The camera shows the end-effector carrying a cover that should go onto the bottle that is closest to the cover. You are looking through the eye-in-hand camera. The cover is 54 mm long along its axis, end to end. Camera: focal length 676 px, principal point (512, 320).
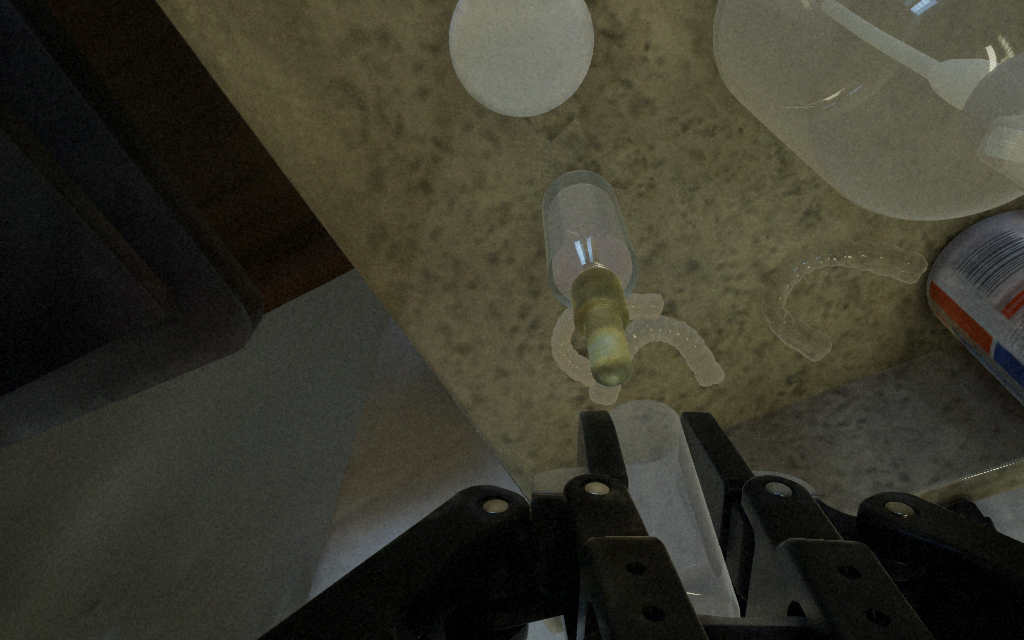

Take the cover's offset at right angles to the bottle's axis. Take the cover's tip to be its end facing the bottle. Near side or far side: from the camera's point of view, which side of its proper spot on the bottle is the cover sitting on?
Near side

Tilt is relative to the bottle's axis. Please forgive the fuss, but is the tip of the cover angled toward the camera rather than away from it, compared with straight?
No

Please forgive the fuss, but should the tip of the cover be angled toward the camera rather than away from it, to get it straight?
Yes

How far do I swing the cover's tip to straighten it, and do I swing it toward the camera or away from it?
2°, toward the camera

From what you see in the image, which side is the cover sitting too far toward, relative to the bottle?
The right

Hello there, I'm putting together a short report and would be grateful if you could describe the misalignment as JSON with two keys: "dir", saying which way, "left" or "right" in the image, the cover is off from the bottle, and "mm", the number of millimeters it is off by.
{"dir": "right", "mm": 3.7}

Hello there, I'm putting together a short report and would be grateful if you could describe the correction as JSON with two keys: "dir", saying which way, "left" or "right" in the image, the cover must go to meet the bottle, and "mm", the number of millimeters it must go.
{"dir": "left", "mm": 3.7}
